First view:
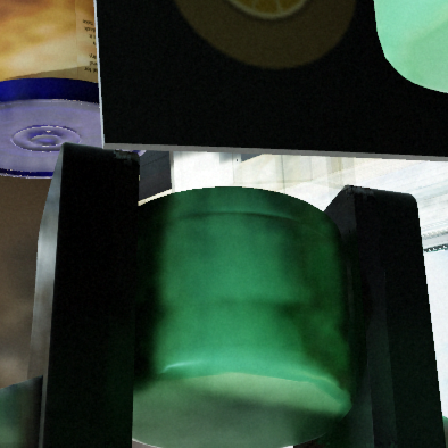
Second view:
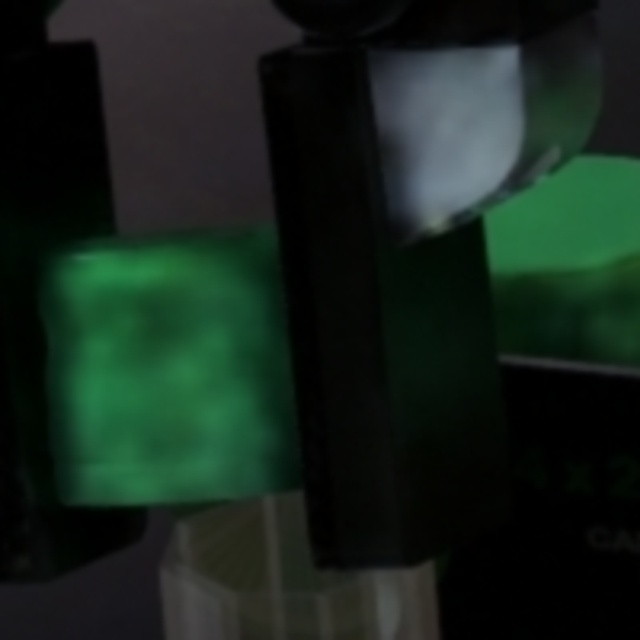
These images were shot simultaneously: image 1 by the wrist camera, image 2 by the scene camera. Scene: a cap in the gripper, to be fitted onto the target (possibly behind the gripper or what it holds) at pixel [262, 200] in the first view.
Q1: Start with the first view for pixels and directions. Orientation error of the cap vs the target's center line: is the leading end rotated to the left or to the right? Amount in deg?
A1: 2 deg right
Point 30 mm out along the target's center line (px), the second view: (262, 165)
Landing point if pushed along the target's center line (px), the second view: (234, 545)
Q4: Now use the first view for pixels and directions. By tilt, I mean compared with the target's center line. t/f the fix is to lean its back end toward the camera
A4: false
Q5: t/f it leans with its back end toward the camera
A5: true
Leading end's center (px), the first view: (223, 248)
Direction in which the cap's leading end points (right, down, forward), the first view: [-0.02, -0.84, 0.55]
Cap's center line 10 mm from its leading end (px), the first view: (225, 334)
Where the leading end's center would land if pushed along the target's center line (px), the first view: (220, 203)
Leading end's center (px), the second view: (228, 486)
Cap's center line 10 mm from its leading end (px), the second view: (215, 350)
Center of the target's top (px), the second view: (295, 543)
